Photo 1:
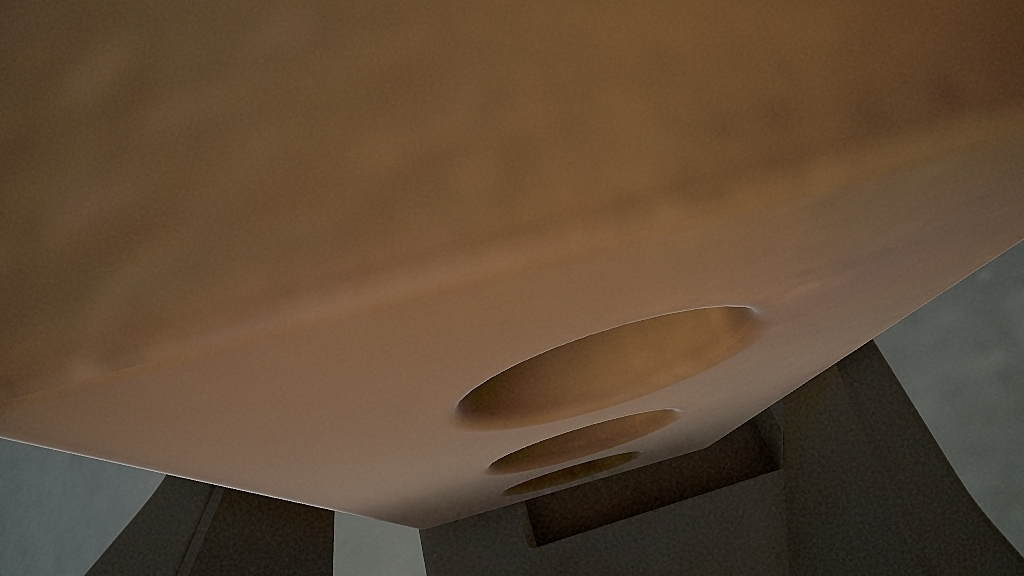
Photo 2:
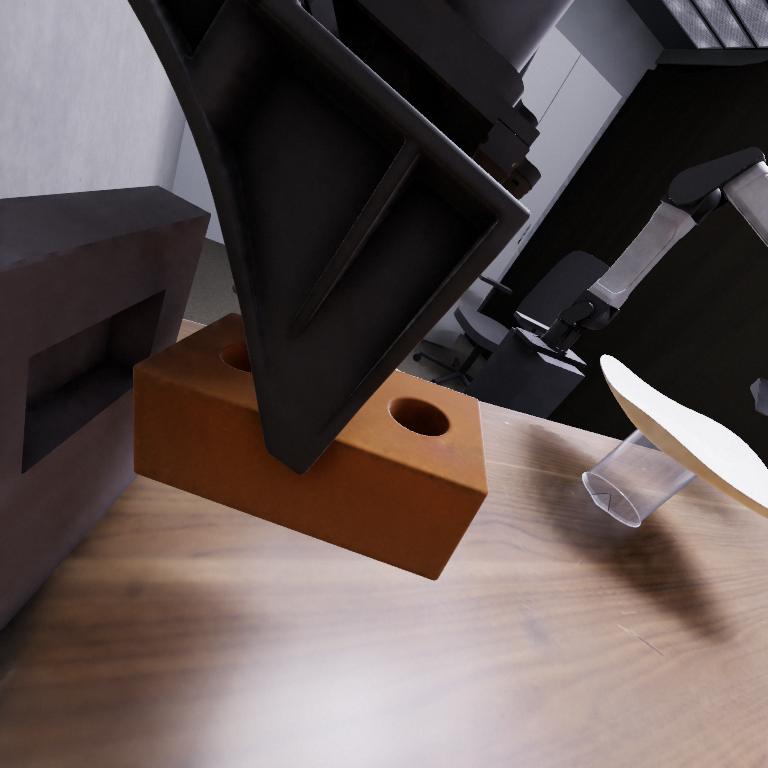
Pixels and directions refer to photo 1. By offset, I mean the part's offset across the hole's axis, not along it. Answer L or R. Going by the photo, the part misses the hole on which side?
L

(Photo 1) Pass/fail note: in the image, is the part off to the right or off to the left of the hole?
Off to the left

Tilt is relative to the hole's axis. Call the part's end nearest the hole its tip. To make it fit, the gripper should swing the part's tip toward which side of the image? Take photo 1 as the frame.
Right

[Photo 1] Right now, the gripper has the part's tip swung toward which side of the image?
Left

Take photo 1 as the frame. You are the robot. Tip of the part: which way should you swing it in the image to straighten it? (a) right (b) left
a

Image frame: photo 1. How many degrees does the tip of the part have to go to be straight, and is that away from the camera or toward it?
11°, toward the camera

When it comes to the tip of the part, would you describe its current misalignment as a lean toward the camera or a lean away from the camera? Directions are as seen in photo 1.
Away
